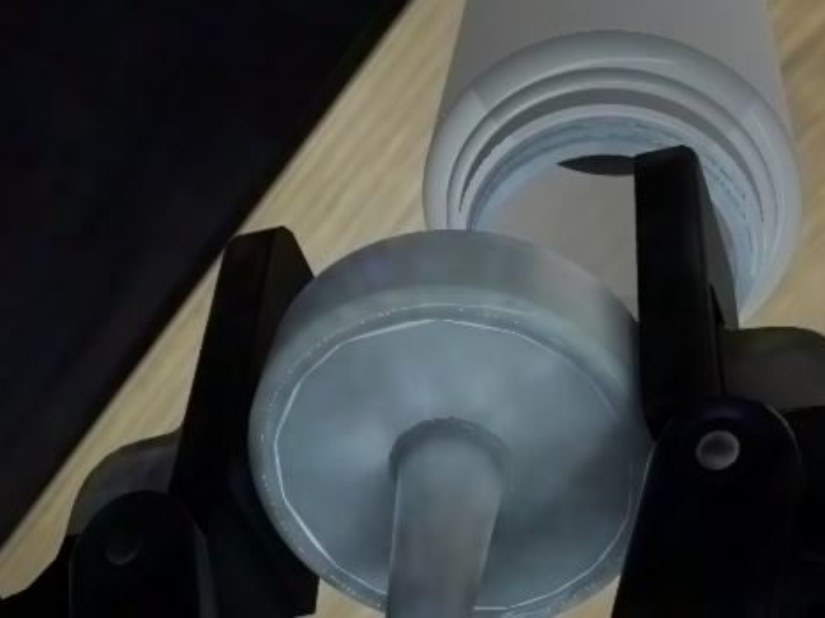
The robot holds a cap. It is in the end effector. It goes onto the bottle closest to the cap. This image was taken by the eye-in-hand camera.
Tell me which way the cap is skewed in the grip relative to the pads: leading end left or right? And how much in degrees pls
0 degrees
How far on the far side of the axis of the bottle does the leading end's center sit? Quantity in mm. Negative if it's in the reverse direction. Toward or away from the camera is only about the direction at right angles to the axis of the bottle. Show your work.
Leading end at (463, 400), bottle at (609, 266)
Gap along the axis ≈ 34.4 mm
Pushed straight on, it lands at (491, 222)
Its miss has a component of 31.9 px to the near side
Scale that way ≈ 7.23 px/mm
Offset = 31.9 / 7.23 = 4.4 mm
Answer: -4.4
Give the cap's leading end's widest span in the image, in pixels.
401
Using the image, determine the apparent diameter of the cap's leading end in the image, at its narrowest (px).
327
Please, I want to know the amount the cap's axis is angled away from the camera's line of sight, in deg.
38
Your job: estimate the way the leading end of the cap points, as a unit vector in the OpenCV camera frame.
[0.11, -0.36, 0.93]
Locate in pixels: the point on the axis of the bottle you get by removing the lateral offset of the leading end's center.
(603, 453)
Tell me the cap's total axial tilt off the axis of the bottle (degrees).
1
